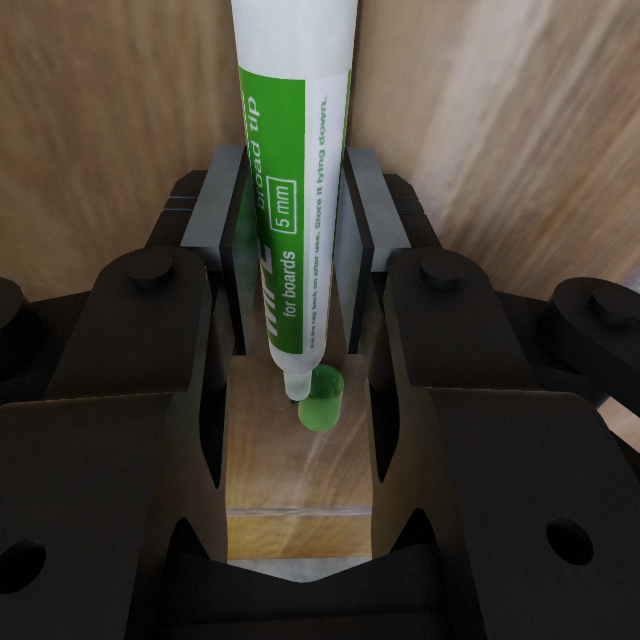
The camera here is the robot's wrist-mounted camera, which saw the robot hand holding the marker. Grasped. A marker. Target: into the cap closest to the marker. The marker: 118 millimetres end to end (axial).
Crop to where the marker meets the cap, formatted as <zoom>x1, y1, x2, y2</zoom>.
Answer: <zoom>210, 320, 360, 470</zoom>
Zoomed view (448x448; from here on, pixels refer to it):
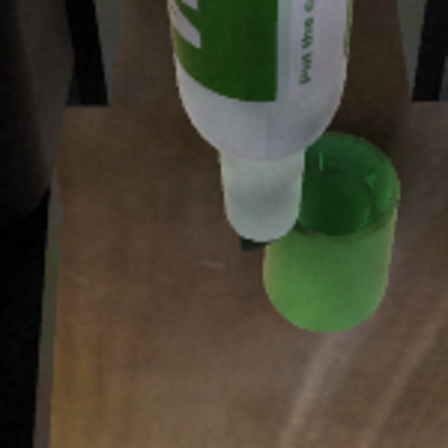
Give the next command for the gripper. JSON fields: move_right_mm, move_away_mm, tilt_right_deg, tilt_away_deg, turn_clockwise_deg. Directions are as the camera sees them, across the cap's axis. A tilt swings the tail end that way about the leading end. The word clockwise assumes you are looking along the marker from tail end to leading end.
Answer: {"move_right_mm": 9.0, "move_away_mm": 9.6, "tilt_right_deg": 1, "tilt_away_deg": -4, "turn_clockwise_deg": 0}
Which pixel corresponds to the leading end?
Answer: x=255, y=245
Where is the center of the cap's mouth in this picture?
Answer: x=335, y=185
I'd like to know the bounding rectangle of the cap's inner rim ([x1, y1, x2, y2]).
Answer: [280, 138, 390, 235]
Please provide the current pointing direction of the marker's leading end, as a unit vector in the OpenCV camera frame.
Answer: [-0.04, 0.69, 0.72]
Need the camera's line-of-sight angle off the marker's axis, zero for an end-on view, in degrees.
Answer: 32
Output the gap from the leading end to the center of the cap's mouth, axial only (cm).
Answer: 0.2
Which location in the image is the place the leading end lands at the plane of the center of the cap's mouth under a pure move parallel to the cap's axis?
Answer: x=255, y=253
